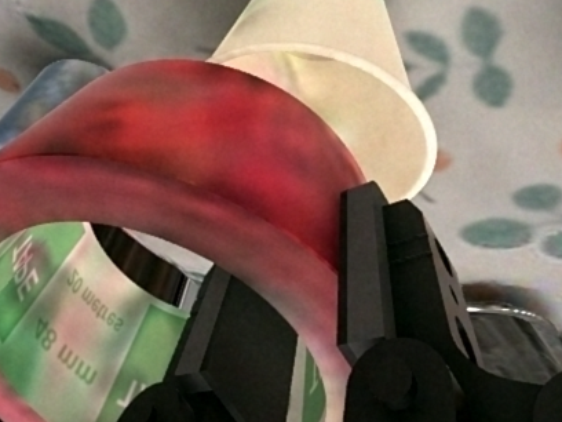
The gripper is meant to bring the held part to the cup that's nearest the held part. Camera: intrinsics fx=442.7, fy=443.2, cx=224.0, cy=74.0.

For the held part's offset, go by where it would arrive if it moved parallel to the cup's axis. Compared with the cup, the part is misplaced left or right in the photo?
Left
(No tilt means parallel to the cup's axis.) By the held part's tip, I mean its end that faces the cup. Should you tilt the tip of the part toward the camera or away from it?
toward
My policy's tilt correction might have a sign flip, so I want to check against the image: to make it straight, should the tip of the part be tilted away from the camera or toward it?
The tip should be tilted toward the camera.
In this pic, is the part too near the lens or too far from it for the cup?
Too far
